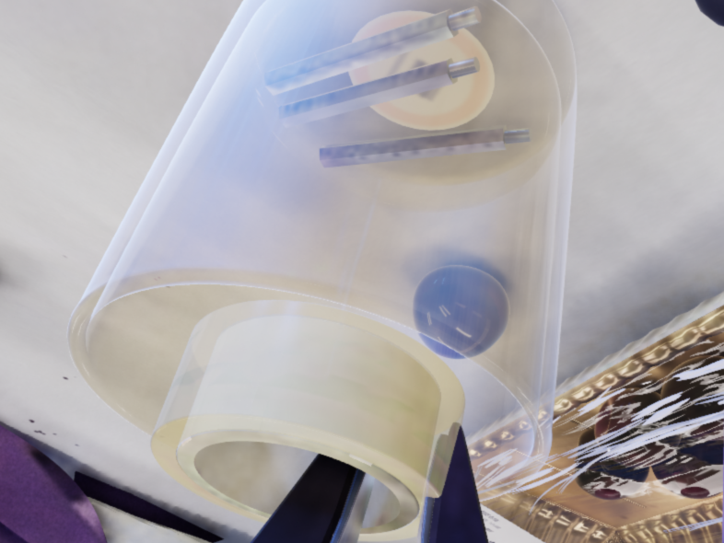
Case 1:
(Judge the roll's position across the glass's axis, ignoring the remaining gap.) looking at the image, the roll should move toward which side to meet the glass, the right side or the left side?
the left side
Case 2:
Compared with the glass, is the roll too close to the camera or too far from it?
Too close
